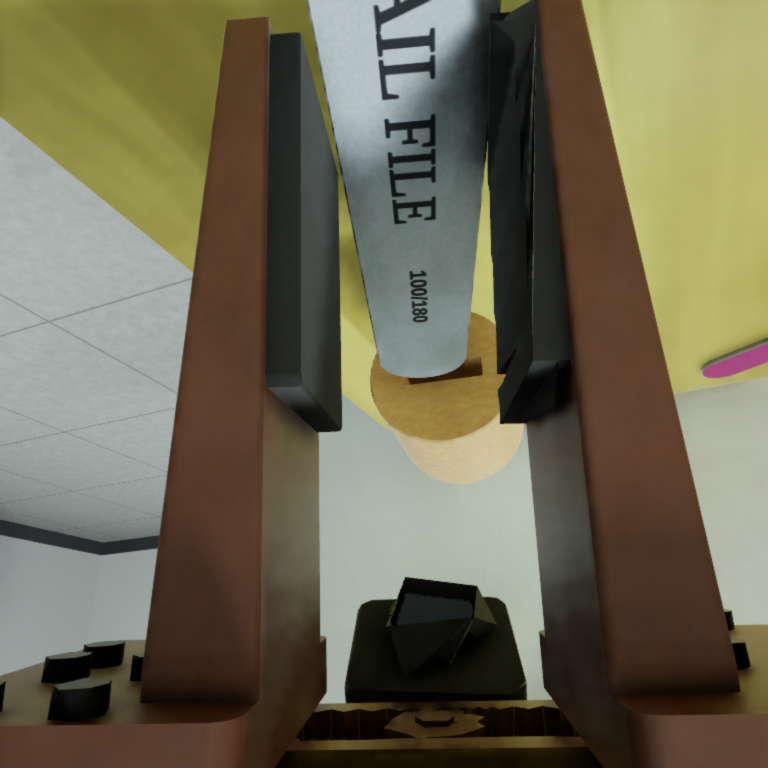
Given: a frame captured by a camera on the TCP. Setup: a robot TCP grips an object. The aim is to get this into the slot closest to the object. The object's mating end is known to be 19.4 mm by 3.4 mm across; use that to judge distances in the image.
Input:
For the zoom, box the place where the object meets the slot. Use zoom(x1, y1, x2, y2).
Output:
zoom(200, 130, 500, 430)
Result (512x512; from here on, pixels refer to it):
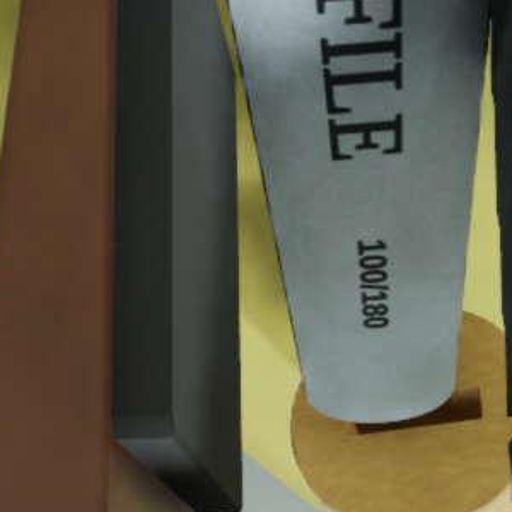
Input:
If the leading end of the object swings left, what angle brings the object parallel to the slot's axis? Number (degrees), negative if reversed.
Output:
-8
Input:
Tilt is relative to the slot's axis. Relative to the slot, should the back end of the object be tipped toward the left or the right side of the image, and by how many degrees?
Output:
Toward the left side, 8 degrees
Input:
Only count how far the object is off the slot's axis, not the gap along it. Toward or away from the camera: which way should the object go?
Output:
Away from the camera
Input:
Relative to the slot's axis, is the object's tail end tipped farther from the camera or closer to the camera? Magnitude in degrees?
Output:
closer, 4°
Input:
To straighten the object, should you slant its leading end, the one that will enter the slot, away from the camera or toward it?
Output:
toward
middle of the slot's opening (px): [412, 412]
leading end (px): [380, 412]
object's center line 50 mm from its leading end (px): [369, 198]
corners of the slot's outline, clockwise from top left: [344, 405], [479, 387], [482, 418], [345, 436]
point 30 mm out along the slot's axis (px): [376, 314]
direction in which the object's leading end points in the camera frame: [0.08, 0.39, 0.92]
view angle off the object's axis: 24°
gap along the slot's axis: 16.8 mm
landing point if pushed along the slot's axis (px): [400, 459]
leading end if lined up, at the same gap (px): [393, 361]
